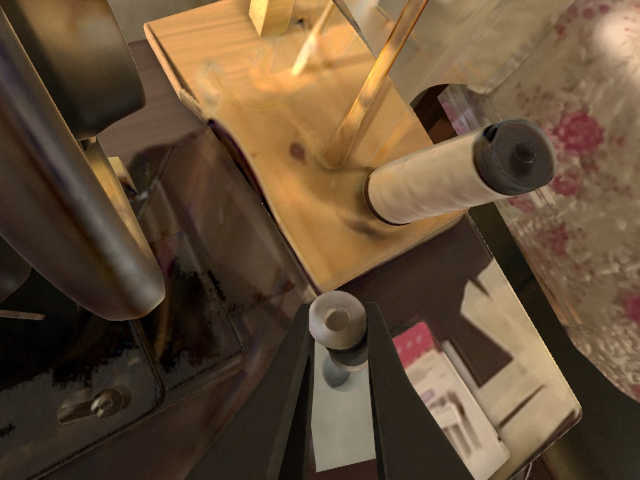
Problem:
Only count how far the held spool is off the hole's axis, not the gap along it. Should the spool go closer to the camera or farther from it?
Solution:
Farther

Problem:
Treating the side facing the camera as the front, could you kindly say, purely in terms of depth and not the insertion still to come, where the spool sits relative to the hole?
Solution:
In front of it

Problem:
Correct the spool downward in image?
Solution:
Yes

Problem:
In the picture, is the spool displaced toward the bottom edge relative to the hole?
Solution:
No

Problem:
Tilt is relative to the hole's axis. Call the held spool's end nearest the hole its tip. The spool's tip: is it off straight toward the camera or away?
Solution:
Away, by 23°.

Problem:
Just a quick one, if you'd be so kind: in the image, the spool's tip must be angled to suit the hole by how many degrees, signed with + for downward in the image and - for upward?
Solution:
-6°

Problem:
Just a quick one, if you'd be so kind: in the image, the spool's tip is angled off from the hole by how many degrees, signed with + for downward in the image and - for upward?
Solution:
+6°
